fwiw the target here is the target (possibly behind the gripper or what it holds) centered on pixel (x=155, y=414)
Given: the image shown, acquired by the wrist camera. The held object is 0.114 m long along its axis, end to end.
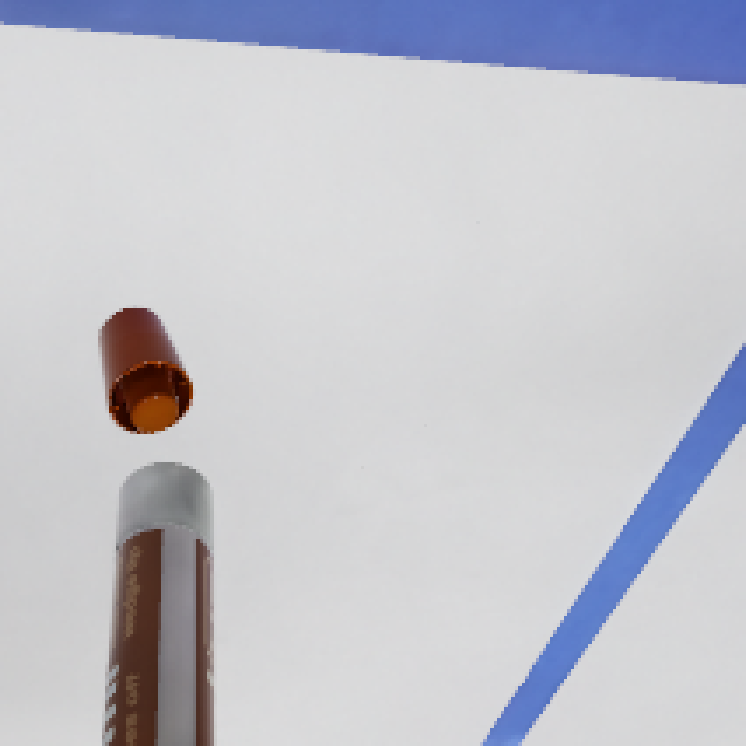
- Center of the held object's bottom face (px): [165, 498]
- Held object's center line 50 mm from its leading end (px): [159, 713]
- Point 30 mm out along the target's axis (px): [186, 513]
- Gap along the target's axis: 29.4 mm
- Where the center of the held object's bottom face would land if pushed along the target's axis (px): [136, 402]
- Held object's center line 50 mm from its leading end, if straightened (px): [230, 711]
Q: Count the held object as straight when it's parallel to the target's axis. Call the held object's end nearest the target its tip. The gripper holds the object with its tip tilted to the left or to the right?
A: The tip is tilted to the right.
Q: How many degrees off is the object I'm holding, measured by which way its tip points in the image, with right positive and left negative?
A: 12°
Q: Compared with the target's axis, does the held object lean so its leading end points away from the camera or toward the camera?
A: Away
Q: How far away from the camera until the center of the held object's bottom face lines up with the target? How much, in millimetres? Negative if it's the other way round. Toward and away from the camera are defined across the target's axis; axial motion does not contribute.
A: +4.4
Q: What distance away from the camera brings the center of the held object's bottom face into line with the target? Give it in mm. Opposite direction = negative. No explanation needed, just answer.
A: +4.4
